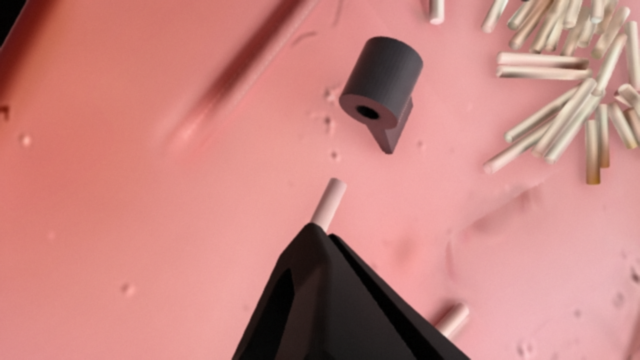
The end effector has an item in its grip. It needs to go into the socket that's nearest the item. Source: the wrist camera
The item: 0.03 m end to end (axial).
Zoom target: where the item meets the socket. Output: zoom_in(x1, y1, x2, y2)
zoom_in(240, 0, 500, 260)
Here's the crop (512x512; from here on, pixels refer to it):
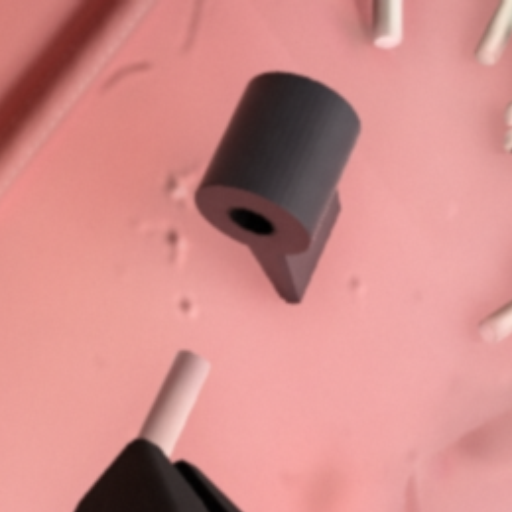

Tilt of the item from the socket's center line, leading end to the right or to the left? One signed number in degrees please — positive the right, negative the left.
0

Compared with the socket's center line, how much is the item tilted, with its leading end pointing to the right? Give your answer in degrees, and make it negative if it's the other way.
0

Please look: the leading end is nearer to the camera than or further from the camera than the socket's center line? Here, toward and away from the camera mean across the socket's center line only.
Nearer

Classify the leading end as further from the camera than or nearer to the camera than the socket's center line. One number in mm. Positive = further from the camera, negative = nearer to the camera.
-15.6

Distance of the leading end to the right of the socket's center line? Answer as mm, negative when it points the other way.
0.7

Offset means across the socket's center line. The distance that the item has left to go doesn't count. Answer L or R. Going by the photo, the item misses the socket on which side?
R
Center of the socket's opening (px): [251, 221]
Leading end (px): [195, 356]
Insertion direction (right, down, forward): [0.41, -0.88, 0.25]
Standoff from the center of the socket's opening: 28.2 mm
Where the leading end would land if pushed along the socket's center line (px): [274, 183]
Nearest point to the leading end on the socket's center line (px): [179, 378]
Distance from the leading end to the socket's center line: 15.6 mm
